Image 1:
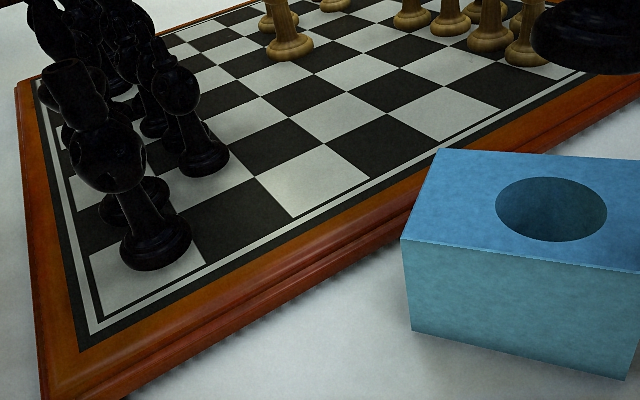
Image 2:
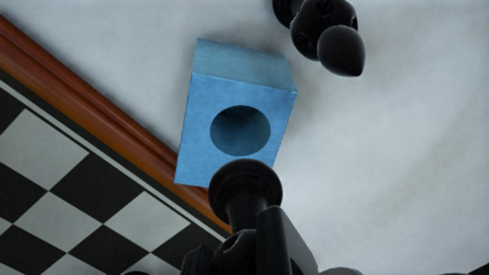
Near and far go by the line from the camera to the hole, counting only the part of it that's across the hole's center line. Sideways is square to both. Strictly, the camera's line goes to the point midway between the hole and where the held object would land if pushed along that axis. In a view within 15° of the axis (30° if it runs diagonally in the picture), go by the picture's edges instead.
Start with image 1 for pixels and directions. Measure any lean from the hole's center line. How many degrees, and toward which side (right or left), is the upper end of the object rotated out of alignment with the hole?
10.9° to the right

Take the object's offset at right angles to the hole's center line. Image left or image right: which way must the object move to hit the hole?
Image left
